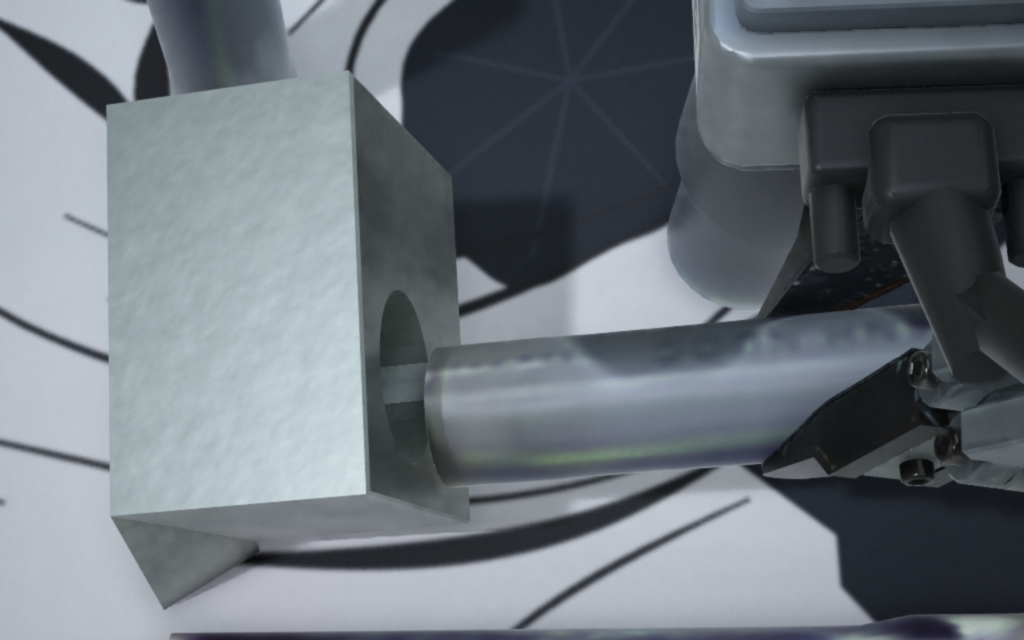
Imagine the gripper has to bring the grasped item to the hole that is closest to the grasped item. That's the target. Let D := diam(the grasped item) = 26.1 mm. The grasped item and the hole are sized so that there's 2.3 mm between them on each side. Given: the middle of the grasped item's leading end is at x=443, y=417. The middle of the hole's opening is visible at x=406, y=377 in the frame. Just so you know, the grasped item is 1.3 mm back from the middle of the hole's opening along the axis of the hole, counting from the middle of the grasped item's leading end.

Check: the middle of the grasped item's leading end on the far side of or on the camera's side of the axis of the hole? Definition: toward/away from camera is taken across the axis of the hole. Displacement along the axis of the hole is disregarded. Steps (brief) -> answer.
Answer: Leading end at x=443, y=417, hole at x=406, y=377
Gap along the axis ≈ 1.3 mm
Pushed straight in, it lands at x=436, y=417
Its miss has a component of 25.9 px away from the camera
Scale that way ≈ 1.49 px/mm
Offset = 25.9 / 1.49 = 17.4 mm
Final answer: Far side
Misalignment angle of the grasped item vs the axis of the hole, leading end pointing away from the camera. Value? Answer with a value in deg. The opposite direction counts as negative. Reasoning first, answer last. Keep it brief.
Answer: If it were straight, the grasped item would be seen about 75° from end-on
It's seen about 75° from end-on
Its rear end leans 75 - 75 = 0°
Final answer: 0
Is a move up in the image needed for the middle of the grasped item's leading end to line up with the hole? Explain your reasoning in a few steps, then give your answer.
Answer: Leading end at x=443, y=417, hole at x=406, y=377
Gap along the axis ≈ 1.3 mm
Pushed straight in, it lands at x=436, y=417
Its miss has a component of 43.5 px down in the image
Scale that way ≈ 5.53 px/mm
Offset = 43.5 / 5.53 = 7.9 mm
Final answer: Yes
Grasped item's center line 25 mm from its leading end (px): x=575, y=406
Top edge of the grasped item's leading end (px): x=437, y=346
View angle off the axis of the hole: 74°
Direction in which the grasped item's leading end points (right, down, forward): [-0.97, 0.09, 0.21]
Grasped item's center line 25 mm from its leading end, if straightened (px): x=575, y=404
